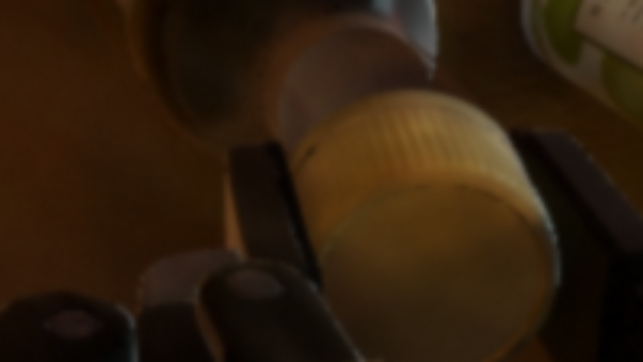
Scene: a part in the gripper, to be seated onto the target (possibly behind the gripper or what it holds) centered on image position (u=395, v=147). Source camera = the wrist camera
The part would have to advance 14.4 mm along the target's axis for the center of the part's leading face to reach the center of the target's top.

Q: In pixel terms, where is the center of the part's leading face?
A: [398, 203]
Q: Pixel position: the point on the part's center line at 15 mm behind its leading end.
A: [420, 266]
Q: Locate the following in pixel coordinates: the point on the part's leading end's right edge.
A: [523, 204]
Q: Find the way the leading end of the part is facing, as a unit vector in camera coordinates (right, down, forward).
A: [-0.02, -0.44, 0.90]
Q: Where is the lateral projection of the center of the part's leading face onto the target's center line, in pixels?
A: [431, 186]
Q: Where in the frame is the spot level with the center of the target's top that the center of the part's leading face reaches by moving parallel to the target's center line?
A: [364, 164]
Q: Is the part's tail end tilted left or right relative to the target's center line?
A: Left
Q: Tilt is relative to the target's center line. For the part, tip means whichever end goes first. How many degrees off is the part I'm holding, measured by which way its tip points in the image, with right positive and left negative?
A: 9°
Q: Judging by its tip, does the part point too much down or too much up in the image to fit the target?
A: up
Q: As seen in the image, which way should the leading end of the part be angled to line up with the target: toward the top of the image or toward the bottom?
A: bottom
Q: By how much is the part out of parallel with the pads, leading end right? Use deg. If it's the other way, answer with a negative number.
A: 1
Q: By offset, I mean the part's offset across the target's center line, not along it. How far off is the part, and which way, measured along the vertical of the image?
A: 2.2 mm toward the bottom
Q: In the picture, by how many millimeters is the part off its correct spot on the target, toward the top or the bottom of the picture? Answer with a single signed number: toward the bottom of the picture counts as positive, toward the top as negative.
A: +2.2 mm
